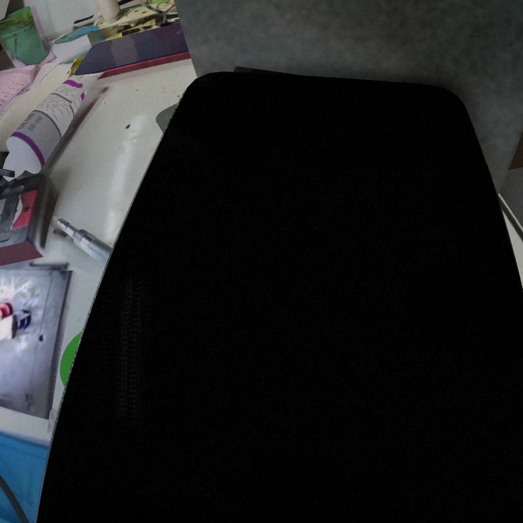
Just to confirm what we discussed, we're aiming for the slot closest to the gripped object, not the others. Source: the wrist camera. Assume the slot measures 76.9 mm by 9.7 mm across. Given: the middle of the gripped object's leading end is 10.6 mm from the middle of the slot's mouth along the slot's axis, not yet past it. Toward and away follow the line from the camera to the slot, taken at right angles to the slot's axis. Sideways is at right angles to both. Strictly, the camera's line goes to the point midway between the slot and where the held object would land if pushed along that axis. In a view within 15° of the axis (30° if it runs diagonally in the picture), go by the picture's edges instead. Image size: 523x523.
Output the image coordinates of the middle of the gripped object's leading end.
[327, 85]
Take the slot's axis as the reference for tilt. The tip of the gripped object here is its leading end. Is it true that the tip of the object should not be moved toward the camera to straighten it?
No
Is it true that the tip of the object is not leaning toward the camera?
Yes
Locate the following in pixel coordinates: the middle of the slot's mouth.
[338, 93]
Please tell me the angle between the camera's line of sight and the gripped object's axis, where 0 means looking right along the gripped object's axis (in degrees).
36
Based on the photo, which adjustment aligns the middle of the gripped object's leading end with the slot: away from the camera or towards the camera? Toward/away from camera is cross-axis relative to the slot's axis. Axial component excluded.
Away
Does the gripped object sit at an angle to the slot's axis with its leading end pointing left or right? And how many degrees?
17 degrees left
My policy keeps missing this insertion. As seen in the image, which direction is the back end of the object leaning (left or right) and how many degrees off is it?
Right, 17 degrees
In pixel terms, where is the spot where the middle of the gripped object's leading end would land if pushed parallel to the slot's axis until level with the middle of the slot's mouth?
[339, 65]
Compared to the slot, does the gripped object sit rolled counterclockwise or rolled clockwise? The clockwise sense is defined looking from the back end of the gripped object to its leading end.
Clockwise
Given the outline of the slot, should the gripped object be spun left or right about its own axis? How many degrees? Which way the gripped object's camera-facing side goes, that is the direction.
8 degrees left
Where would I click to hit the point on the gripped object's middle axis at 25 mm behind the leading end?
[323, 151]
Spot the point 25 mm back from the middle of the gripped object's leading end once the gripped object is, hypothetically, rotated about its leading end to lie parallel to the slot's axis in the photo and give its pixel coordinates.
[288, 147]
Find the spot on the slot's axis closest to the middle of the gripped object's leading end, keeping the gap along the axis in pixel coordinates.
[326, 114]
